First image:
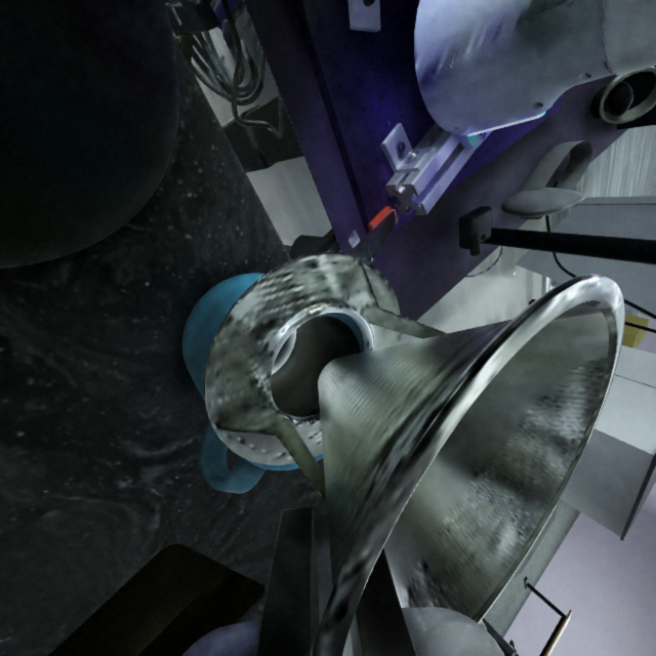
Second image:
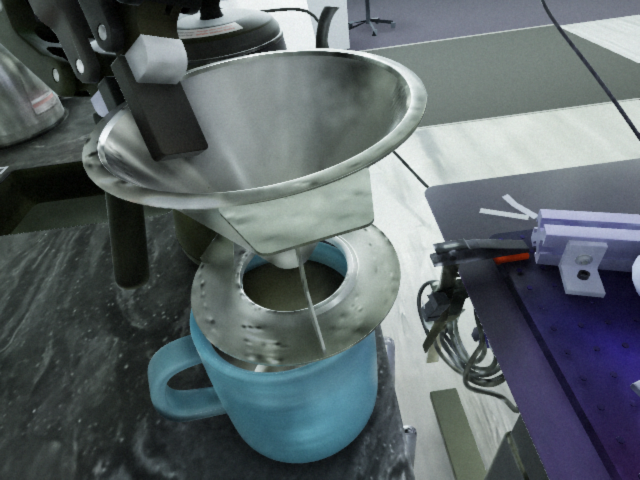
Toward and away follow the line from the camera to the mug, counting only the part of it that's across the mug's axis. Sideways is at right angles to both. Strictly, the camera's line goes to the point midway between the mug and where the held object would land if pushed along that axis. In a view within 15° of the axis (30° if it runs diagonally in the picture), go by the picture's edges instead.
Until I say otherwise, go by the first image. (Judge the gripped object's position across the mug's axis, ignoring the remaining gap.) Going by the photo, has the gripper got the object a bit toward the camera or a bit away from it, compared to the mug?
A bit toward the camera, 10.1 mm.

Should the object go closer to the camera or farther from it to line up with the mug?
Farther

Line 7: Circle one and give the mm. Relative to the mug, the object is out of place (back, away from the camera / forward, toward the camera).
Forward, toward the camera, 10.1 mm

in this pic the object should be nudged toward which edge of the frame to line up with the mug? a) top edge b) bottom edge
b
